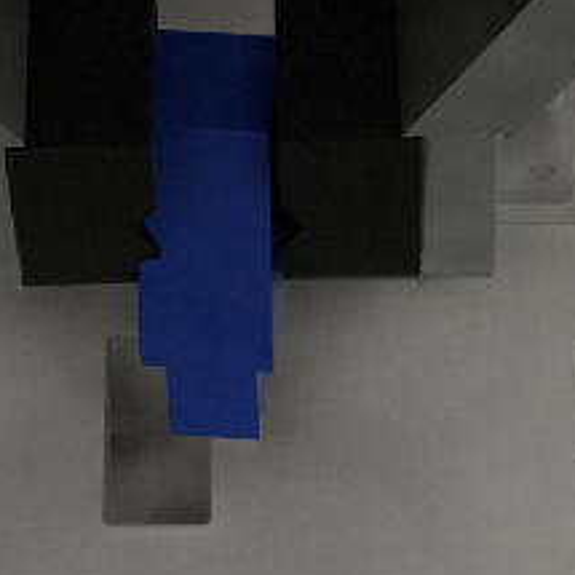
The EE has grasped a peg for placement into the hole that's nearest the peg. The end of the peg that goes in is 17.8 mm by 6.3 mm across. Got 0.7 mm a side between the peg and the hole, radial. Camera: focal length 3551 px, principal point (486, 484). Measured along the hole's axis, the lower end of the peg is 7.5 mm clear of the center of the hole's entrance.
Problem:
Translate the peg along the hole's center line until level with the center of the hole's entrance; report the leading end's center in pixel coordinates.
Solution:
(229, 421)
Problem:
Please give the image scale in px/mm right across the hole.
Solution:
13.6
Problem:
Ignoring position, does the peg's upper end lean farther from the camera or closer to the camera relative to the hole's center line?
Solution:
Closer
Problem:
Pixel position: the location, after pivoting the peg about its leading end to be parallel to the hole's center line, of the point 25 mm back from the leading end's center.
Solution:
(230, 68)
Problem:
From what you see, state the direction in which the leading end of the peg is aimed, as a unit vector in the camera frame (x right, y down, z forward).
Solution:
[-0.01, 0.65, 0.76]
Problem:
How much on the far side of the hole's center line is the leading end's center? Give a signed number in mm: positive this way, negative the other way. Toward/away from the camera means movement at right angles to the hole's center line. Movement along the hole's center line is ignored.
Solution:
0.4
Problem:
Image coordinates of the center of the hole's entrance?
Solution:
(157, 425)
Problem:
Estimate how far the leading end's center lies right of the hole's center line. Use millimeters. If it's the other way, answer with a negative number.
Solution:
5.3
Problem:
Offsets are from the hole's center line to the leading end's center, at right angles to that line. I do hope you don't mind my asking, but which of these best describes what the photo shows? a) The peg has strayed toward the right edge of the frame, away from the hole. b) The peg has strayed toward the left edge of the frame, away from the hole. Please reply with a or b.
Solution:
a
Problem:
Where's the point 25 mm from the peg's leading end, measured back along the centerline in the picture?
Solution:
(213, 92)
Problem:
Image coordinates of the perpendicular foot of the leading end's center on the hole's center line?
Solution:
(156, 349)
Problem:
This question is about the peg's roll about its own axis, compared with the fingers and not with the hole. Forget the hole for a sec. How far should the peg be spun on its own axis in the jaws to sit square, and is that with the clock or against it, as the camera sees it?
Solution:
6.8 degrees against the clock
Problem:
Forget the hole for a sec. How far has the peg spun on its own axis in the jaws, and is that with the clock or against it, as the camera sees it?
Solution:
6.8 degrees with the clock
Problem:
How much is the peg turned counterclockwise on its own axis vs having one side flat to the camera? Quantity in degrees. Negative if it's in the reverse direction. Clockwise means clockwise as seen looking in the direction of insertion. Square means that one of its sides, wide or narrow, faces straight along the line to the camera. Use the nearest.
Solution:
-9.2
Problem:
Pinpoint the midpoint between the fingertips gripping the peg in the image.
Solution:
(225, 221)
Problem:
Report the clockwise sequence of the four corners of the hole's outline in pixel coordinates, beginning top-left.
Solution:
(106, 333), (209, 333), (211, 523), (102, 524)
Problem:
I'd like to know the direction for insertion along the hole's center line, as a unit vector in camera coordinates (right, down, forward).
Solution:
[-0.05, 0.72, 0.69]
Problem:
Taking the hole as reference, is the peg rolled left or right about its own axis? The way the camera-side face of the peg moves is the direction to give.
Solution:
Left
